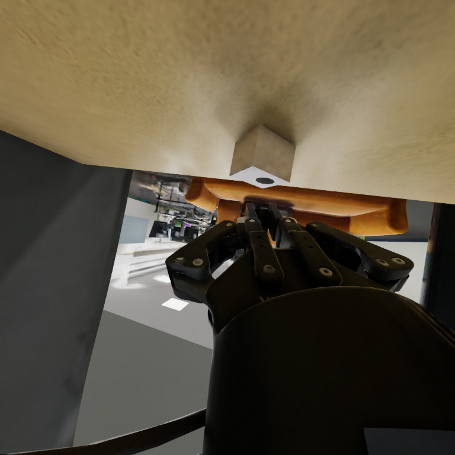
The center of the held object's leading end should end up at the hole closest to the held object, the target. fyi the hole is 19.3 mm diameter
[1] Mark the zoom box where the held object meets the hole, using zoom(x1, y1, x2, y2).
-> zoom(220, 140, 320, 240)
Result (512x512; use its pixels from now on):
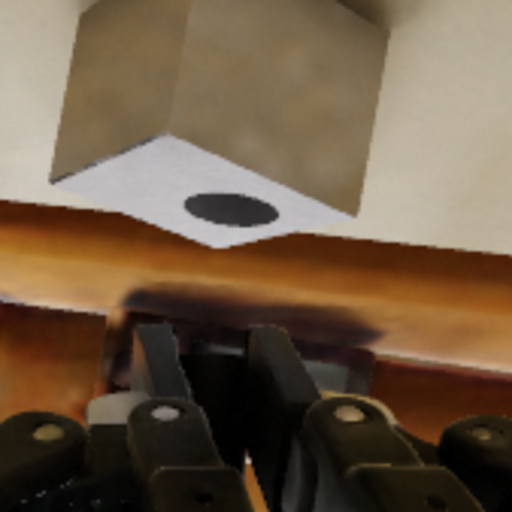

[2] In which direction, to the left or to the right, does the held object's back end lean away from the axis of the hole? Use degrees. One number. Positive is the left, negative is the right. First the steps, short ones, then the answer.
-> Leading end at (205, 361)
10 mm back along its center line: (205, 410)
If it were straight, that would be at (197, 409)
The difference has a component of 8.6 px to the right
At about 5.05 px/mm, that's 8.6 / 5.05 = 1.7 mm
Its back end leans asin(1.7 / 10) = 10° that way, so its leading end points to the left
Answer: -10

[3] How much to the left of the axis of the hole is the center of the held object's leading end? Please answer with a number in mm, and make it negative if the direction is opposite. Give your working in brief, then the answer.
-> Leading end at (205, 361), hole at (230, 210)
Gap along the axis ≈ 31.2 mm
Pushed straight in, it lands at (232, 210)
Its miss has a component of 2.1 px to the right
Scale that way ≈ 5.0 px/mm
Offset = 2.1 / 5.0 = 0.4 mm
Answer: -0.4

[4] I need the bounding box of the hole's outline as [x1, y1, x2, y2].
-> [183, 192, 279, 226]

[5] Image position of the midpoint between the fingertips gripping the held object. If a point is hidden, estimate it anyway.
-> (204, 367)

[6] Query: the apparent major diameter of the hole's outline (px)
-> 96 px

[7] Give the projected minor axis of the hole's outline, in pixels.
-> 33 px

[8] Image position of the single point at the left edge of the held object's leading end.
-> (163, 361)

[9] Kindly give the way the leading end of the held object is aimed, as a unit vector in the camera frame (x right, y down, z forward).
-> [0.02, -0.99, 0.10]

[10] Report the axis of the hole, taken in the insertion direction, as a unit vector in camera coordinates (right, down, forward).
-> [0.18, -0.98, 0.03]

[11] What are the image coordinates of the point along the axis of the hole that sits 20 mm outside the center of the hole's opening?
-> (213, 306)

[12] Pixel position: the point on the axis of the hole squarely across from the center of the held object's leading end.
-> (203, 360)

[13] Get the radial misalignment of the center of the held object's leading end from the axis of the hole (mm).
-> 0.4 mm
